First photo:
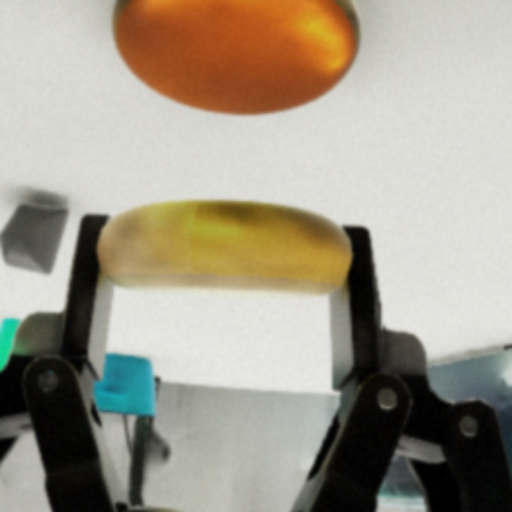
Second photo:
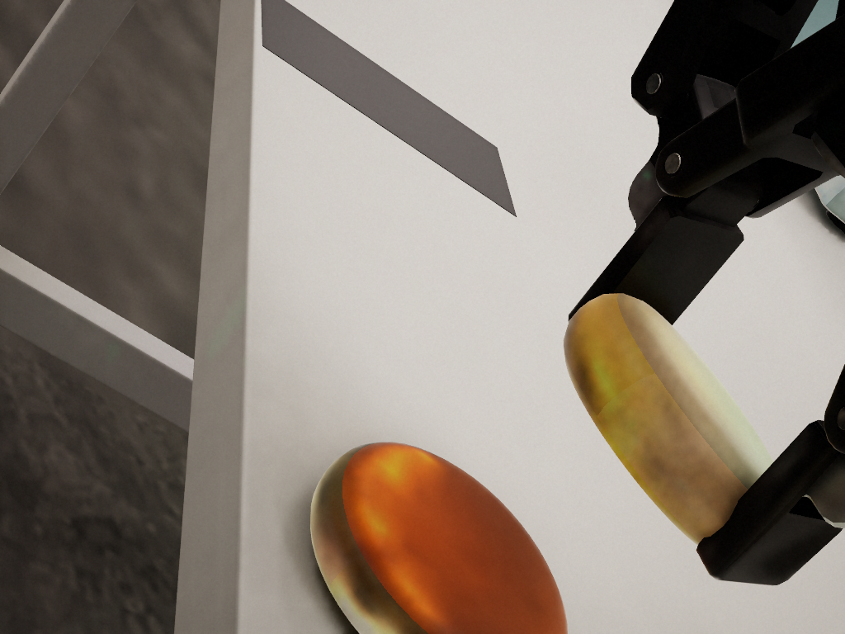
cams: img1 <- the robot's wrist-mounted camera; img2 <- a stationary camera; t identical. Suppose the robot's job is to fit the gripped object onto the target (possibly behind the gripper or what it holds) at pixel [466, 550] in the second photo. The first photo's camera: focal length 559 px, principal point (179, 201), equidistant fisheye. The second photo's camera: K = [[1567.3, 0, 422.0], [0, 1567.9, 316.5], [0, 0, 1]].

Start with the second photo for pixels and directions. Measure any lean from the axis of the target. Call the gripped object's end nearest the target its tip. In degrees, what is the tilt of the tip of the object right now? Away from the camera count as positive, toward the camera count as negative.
-10°
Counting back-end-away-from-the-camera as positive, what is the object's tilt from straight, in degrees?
10 degrees
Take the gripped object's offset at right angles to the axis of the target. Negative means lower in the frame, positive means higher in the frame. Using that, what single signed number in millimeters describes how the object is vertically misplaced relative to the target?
-9.6 mm
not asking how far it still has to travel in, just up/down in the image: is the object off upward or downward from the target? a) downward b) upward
a
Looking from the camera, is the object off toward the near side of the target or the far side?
Far side
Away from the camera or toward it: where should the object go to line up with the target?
Toward it
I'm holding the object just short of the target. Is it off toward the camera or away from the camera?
It's off away from the camera.
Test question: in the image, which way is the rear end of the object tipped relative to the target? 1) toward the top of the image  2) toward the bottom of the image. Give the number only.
2
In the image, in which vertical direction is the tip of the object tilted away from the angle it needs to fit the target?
Up
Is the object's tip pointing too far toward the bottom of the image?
No
